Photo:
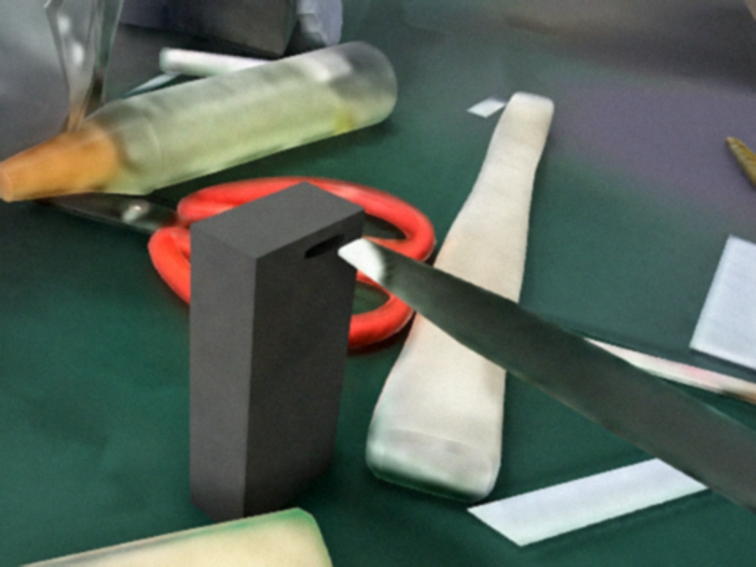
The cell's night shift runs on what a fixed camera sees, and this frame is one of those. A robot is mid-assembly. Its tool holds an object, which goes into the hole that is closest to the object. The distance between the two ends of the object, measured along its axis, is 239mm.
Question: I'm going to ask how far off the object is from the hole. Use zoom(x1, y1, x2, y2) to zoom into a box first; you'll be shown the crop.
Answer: zoom(240, 120, 540, 420)
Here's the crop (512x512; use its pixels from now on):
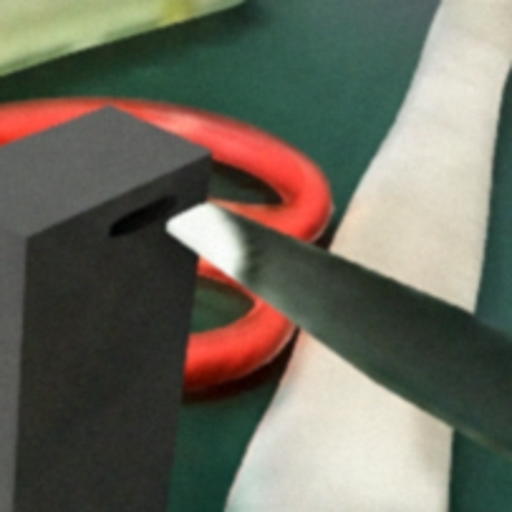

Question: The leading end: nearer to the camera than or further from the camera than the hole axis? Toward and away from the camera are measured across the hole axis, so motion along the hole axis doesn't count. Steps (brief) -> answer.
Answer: Leading end at (188, 215), hole at (144, 217)
Gap along the axis ≈ 2.7 mm
Pushed straight in, it lands at (170, 206)
Its miss has a component of 19.5 px further from the camera
Scale that way ≈ 4.47 px/mm
Offset = 19.5 / 4.47 = 4.4 mm
Answer: further

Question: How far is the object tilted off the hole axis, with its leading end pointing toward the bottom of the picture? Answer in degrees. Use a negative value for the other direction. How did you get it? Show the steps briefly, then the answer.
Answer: Leading end at (188, 215)
30 mm back along its center line: (396, 332)
If it were straight, that would be at (400, 318)
The difference has a component of 14.3 px toward the bottom of the picture
At about 9.14 px/mm, that's 14.3 / 9.14 = 1.6 mm
Its tail end leans asin(1.6 / 30) = 3° that way, so its leading end points toward the top of the picture
Answer: -3

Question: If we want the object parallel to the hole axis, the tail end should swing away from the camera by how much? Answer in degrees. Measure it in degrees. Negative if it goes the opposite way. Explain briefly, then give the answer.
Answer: Leading end at (188, 215)
30 mm back along its center line: (396, 332)
If it were straight, that would be at (400, 318)
The difference has a component of 2.9 px further from the camera
At about 3.24 px/mm, that's 2.9 / 3.24 = 0.9 mm
Its tail end leans asin(0.9 / 30) = 2° that way, so its leading end points nearer to the camera
Answer: -2
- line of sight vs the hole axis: 58°
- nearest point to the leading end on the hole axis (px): (161, 225)
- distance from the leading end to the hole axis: 5.0 mm
